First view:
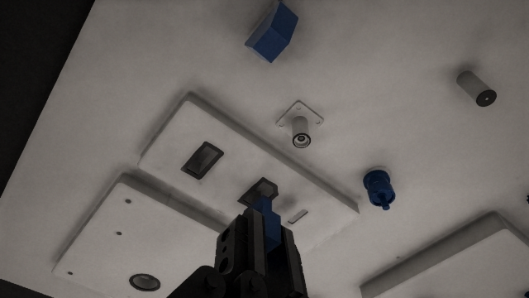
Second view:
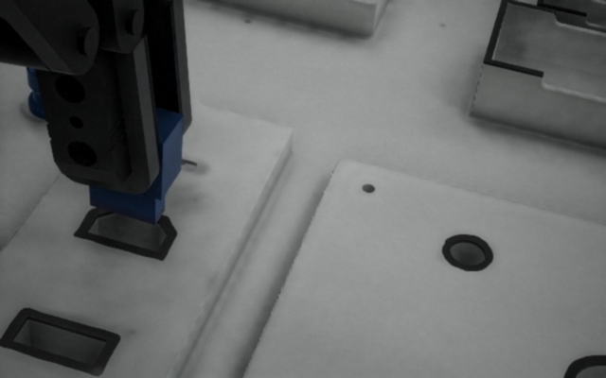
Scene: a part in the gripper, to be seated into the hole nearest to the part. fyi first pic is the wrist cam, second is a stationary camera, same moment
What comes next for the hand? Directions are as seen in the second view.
It's lined up and straight, so push it straight in.
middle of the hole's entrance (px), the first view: (259,195)
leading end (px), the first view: (258,206)
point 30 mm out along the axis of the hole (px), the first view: (257,239)
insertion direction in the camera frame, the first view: [0.02, -0.59, 0.81]
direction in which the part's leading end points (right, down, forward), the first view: [0.02, -0.62, 0.79]
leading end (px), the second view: (129,205)
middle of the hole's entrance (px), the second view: (130,228)
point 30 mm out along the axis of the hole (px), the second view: (127,132)
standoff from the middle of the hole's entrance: 8 mm
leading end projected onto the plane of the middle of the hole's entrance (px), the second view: (130,229)
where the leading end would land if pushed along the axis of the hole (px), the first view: (259,195)
